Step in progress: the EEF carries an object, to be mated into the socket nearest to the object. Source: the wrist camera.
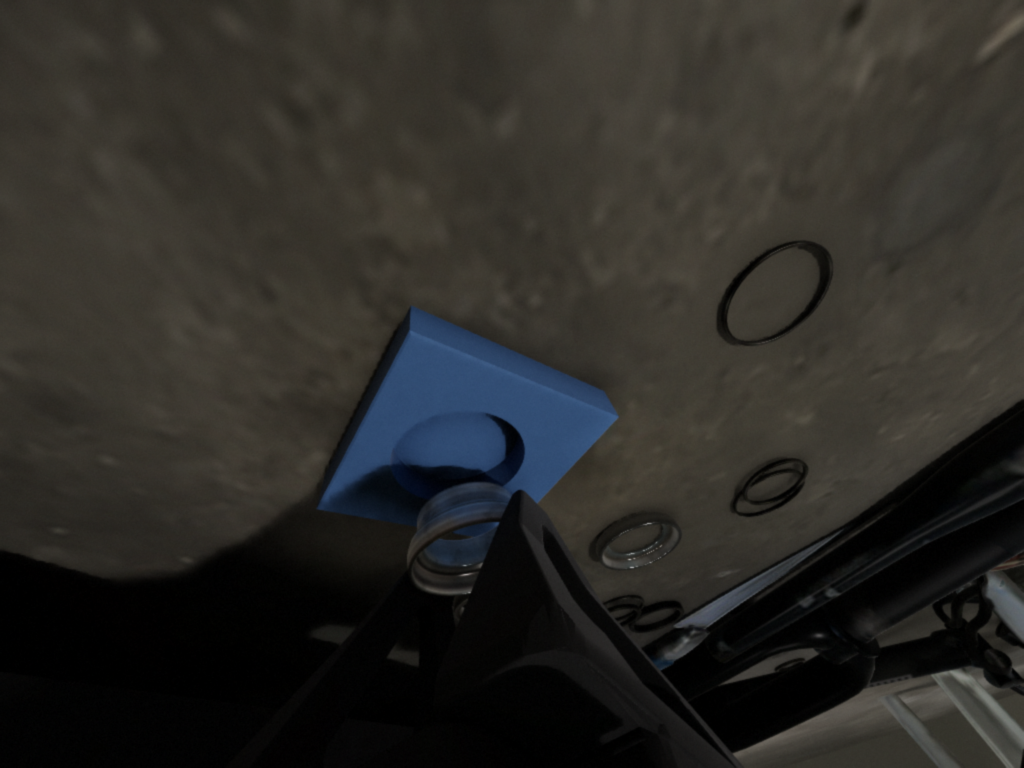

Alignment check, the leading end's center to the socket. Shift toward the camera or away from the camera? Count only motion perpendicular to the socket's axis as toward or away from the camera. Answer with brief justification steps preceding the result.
Leading end at (466, 513), socket at (459, 460)
Gap along the axis ≈ 8.7 mm
Pushed straight in, it lands at (464, 493)
Its miss has a component of 32.5 px away from the camera
Scale that way ≈ 1.84 px/mm
Offset = 32.5 / 1.84 = 17.7 mm
Final answer: toward
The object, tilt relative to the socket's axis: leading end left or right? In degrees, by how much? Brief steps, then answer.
Leading end at (466, 513)
10 mm back along its center line: (472, 539)
If it were straight, that would be at (469, 540)
The difference has a component of 2.7 px right
At about 3.09 px/mm, that's 2.7 / 3.09 = 0.9 mm
Its rear end leans asin(0.9 / 10) = 5° that way, so its leading end points left
Final answer: left, 5 degrees
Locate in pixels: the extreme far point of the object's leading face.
(469, 540)
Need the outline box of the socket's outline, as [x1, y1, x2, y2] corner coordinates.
[390, 410, 524, 502]
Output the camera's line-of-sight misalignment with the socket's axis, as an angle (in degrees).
49 degrees
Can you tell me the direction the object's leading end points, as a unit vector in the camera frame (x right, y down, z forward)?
[-0.26, -0.59, 0.76]
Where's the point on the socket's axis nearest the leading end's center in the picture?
(461, 481)
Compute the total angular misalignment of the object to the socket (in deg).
5 degrees
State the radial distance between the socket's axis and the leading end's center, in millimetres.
17.6 mm
